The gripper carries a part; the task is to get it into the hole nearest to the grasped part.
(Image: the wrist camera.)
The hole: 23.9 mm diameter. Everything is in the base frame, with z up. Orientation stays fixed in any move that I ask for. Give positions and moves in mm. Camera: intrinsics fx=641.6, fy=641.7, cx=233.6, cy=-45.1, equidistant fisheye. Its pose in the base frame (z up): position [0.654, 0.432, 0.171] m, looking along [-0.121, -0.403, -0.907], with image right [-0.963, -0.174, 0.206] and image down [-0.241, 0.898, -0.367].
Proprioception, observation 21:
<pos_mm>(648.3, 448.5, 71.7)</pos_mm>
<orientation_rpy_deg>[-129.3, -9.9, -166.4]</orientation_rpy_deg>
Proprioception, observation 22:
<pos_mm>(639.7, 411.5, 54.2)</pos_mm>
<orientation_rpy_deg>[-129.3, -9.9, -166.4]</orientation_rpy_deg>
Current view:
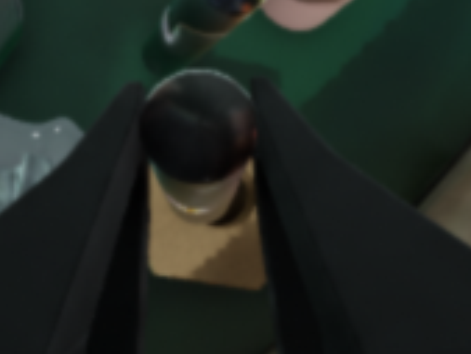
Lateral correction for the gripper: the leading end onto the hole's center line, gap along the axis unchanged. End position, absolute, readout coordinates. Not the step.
(628.1, 409.2, 54.2)
